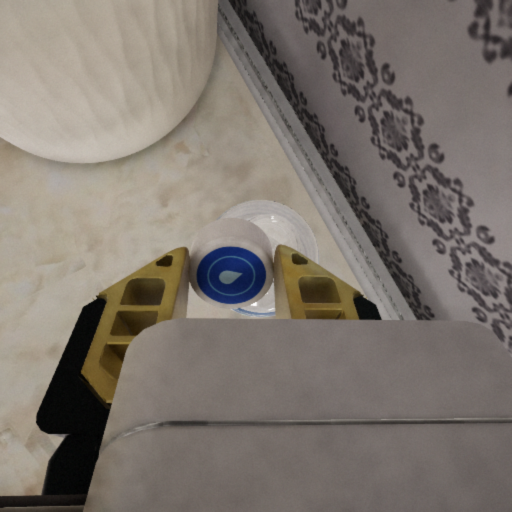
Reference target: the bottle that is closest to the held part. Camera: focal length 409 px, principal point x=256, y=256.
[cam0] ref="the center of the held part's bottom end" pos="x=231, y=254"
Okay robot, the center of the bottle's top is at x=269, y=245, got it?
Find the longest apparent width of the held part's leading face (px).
81 px
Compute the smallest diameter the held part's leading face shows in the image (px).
69 px
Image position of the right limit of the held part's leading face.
x=272, y=254
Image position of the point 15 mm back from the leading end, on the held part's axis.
x=231, y=276
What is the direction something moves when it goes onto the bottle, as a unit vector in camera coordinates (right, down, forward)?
[-0.06, 0.11, 0.99]
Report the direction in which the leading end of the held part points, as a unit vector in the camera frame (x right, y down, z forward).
[-0.05, -0.52, 0.86]
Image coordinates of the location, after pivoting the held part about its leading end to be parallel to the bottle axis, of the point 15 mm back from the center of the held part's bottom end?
x=231, y=249
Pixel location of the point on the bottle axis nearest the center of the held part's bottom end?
x=272, y=241
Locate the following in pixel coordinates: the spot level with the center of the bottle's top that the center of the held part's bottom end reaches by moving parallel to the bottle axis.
x=231, y=257
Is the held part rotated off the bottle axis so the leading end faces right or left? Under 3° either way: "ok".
ok
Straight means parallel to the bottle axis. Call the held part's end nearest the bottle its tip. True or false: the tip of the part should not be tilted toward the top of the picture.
True
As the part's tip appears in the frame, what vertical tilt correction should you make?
Tip tilted down
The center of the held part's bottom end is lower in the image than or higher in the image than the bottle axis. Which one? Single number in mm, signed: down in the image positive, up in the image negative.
5.1
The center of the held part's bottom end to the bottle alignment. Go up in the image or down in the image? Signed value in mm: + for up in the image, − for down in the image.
5.1
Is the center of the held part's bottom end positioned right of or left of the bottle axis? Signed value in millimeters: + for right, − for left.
-15.5
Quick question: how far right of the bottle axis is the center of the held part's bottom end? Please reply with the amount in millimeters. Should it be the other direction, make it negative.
-15.5
